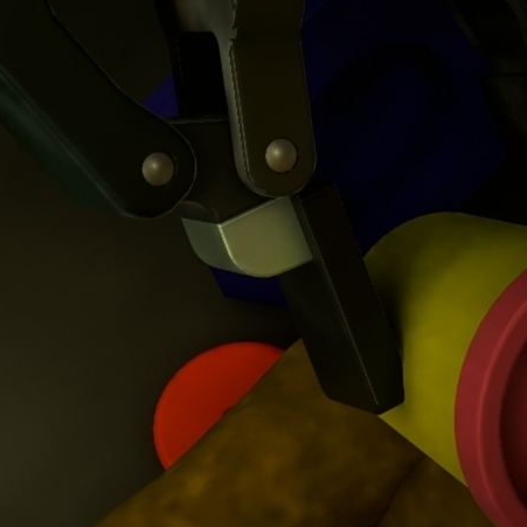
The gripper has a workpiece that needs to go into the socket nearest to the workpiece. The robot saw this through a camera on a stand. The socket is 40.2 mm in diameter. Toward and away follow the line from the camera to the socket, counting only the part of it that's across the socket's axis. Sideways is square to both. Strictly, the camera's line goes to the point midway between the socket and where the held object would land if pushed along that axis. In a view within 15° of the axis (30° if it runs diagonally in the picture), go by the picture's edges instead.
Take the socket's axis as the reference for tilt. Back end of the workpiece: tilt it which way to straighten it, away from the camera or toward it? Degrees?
Away from the camera, 17°
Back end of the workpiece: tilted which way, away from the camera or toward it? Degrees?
Toward the camera, 17°
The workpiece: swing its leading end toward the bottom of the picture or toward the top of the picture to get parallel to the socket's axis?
up
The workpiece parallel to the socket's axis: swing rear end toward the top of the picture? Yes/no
no
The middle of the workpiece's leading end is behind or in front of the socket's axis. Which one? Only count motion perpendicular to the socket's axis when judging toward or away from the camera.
in front
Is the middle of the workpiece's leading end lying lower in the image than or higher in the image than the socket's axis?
lower
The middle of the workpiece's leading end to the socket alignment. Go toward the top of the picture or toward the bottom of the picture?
up
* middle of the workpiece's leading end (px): (435, 320)
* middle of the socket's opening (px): (381, 140)
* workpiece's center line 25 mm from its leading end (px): (512, 354)
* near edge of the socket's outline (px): (320, 89)
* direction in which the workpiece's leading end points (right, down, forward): [-0.38, -0.18, 0.91]
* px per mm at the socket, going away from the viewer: 3.8
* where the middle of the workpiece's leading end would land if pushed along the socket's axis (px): (261, 172)
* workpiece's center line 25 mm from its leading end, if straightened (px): (525, 396)
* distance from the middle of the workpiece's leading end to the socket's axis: 26.2 mm
